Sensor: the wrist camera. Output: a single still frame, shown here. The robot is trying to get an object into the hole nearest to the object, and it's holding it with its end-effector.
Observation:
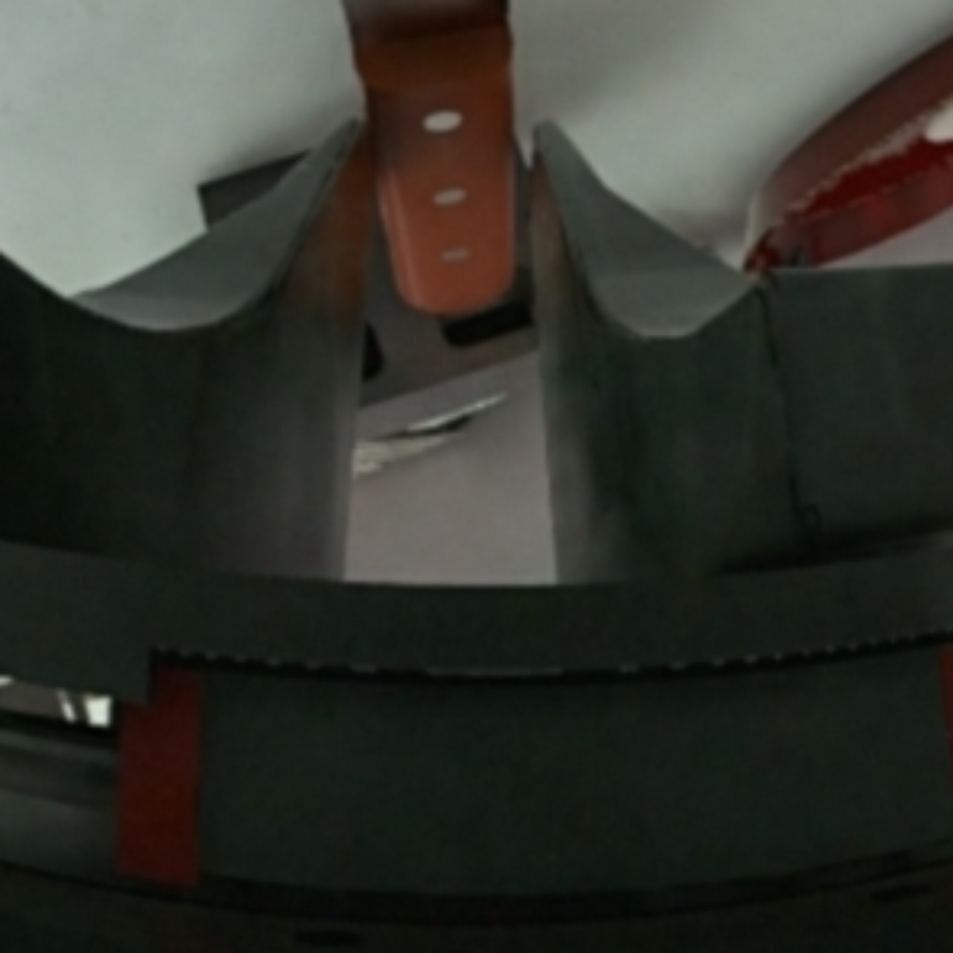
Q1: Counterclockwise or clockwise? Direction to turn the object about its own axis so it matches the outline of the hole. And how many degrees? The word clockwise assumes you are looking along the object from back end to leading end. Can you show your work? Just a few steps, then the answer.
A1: Across its leading end, its midline runs from [430, 286] to [479, 277]
Matched to the hole, that would run from [431, 289] to [478, 274]
So it's rolled about 9° clockwise
Answer: counterclockwise, 9°

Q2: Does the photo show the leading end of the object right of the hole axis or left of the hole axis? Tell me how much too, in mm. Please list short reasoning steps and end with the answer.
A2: Leading end at [455, 281], hole at [490, 306]
Gap along the axis ≈ 22.2 mm
Pushed straight in, it lands at [457, 305]
Its miss has a component of 33.3 px left
Scale that way ≈ 3.8 px/mm
Offset = 33.3 / 3.8 = 8.8 mm
Answer: left, 8.8 mm

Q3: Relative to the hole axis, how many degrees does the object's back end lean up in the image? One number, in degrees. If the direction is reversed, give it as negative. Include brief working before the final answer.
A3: Leading end at [455, 281]
50 mm back along its center line: [447, 206]
If it were straight, that would be at [447, 209]
The difference has a component of 2.9 px up in the image
At about 4.84 px/mm, that's 2.9 / 4.84 = 0.6 mm
Its back end leans asin(0.6 / 50) = 1° that way, so its leading end points down in the image
Answer: +1

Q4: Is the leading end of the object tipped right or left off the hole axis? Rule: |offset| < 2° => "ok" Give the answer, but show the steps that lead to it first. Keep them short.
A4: Leading end at [455, 281]
50 mm back along its center line: [447, 206]
If it were straight, that would be at [447, 209]
The difference has a component of 0.3 px left
At about 5.19 px/mm, that's 0.3 / 5.19 = 0.1 mm
Its back end leans asin(0.1 / 50) = 0° that way
Answer: ok

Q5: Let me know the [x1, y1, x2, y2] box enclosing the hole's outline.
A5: [434, 265, 547, 348]

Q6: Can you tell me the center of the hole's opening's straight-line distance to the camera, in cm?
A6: 25.1 cm

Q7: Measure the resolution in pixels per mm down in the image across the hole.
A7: 3.6

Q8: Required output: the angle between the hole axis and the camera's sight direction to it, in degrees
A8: 15°
